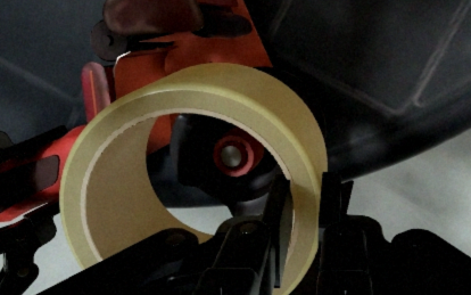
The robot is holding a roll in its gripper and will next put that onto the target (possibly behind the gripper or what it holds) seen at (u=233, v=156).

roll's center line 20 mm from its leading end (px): (213, 180)
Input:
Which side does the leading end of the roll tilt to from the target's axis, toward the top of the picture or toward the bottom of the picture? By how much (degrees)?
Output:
4 degrees up
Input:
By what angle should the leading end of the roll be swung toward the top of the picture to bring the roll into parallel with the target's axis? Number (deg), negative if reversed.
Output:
-4
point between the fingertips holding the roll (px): (307, 197)
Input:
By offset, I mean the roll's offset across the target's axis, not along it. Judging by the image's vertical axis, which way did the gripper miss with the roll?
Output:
Up
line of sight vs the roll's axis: 26 degrees
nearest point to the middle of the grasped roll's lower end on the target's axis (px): (222, 164)
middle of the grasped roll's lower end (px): (225, 162)
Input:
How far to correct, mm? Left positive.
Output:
1.3 mm
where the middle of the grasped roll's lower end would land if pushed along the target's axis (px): (235, 154)
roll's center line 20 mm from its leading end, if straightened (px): (207, 177)
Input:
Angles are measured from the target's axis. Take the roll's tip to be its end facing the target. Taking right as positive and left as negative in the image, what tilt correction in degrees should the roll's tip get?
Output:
7°
